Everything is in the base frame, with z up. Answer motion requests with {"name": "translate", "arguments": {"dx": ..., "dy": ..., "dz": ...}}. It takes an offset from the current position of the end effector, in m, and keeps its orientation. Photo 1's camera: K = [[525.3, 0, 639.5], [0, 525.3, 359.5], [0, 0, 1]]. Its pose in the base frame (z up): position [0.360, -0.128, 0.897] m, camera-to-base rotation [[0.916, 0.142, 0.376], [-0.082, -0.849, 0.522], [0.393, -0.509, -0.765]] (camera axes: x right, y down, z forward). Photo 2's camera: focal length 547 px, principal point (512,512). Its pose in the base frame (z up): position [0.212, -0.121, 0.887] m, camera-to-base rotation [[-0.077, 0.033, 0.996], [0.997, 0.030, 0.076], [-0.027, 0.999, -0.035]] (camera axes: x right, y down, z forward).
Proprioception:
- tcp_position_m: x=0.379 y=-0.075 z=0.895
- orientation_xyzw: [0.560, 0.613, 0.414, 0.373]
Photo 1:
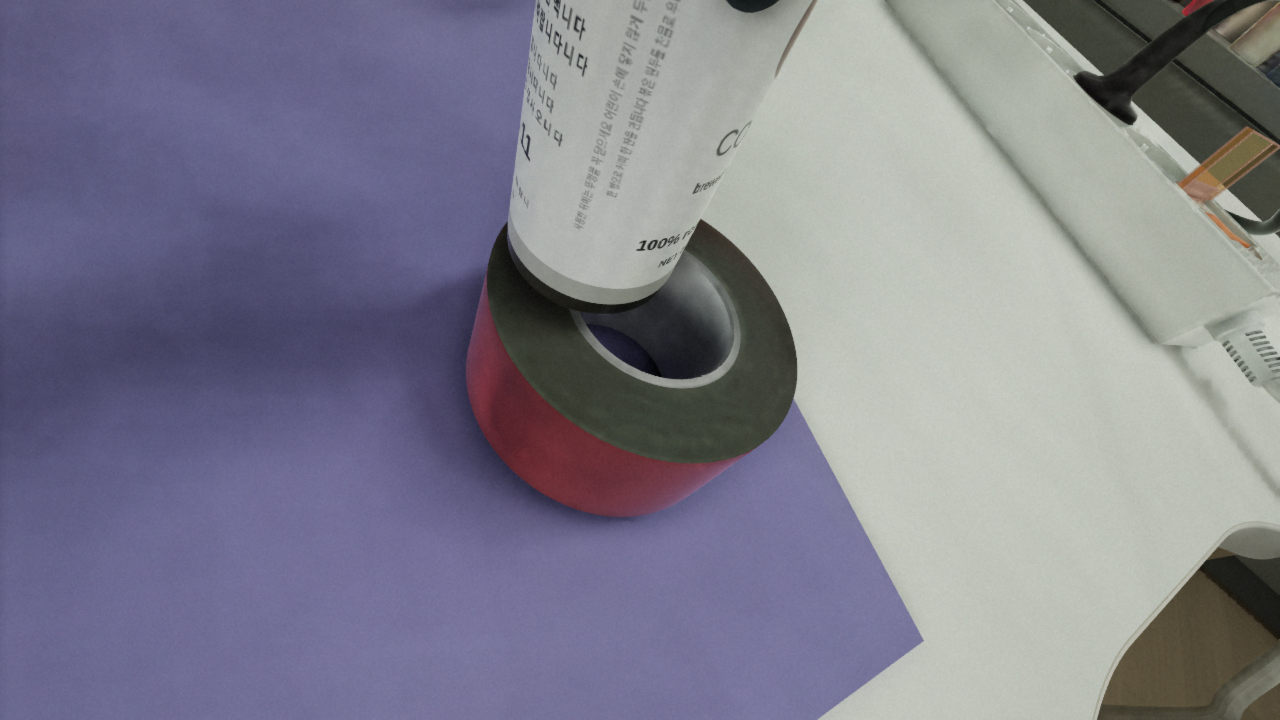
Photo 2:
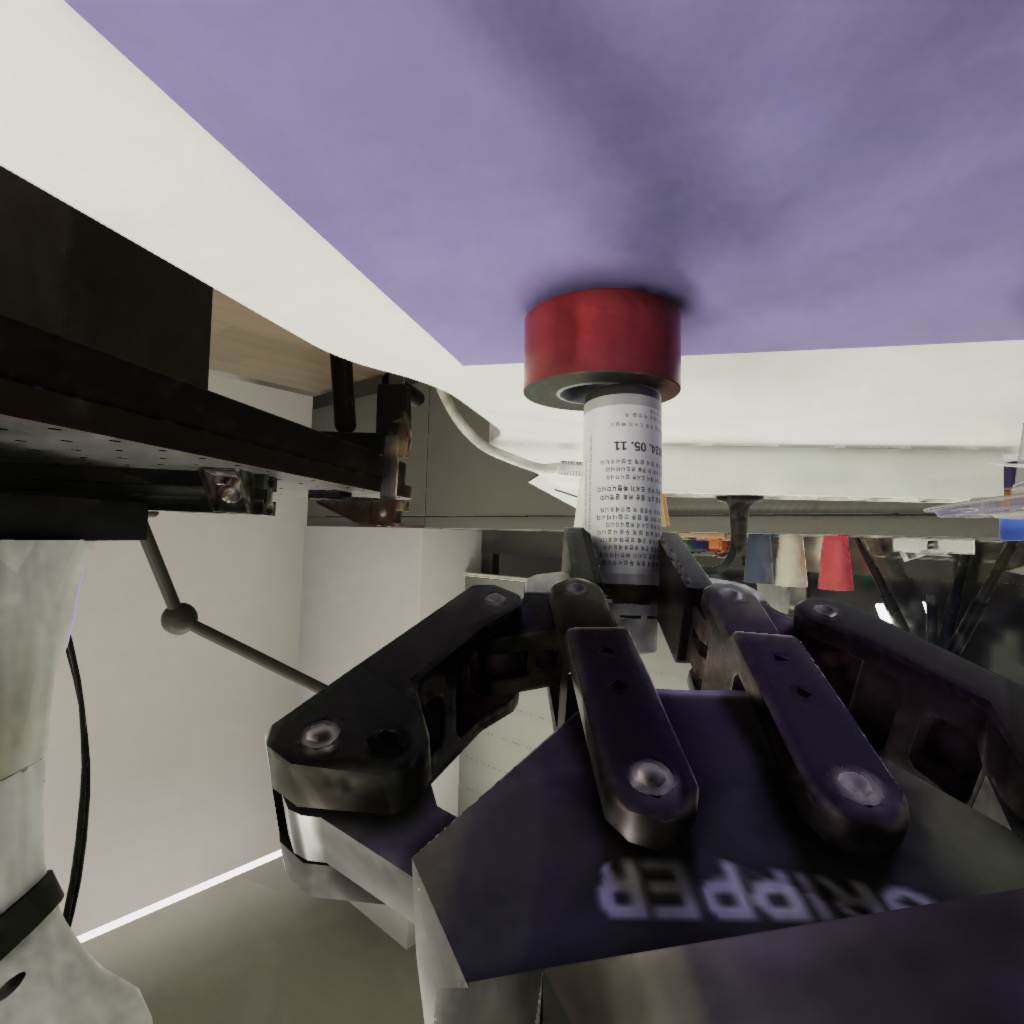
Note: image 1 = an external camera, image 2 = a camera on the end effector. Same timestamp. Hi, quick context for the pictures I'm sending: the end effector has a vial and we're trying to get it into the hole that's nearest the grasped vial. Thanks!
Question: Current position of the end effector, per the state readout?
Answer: x=0.379 y=-0.075 z=0.895

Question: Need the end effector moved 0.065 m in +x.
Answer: {"name": "translate", "arguments": {"dx": 0.065, "dy": 0.000, "dz": 0.000}}
